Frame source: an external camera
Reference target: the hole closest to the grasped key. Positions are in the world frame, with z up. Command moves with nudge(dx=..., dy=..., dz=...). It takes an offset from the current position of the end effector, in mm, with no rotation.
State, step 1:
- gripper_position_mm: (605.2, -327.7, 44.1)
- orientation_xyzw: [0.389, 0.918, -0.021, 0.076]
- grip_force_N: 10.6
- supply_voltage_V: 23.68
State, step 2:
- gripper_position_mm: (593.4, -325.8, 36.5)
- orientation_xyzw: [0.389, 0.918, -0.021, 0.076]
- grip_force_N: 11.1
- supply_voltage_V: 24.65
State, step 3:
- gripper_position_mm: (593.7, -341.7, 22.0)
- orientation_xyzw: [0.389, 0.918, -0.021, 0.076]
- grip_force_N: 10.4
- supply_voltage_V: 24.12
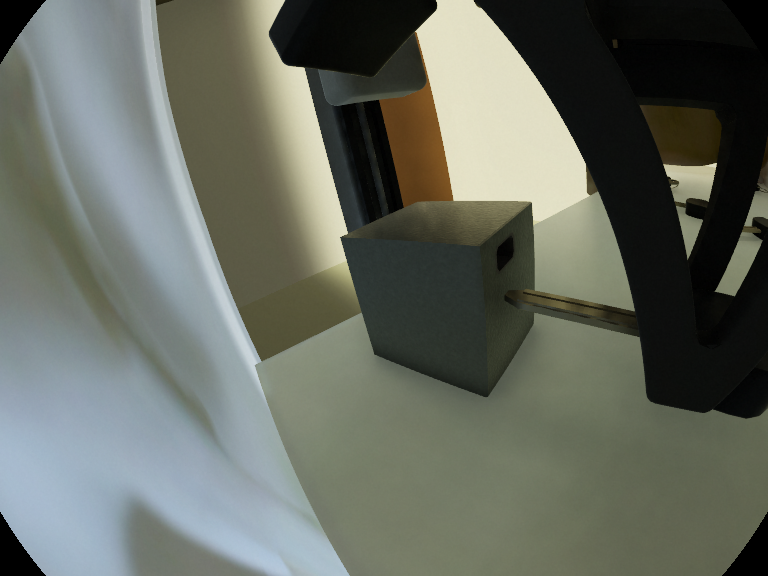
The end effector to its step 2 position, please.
nudge(dx=-0.3, dy=15.9, dz=14.5)
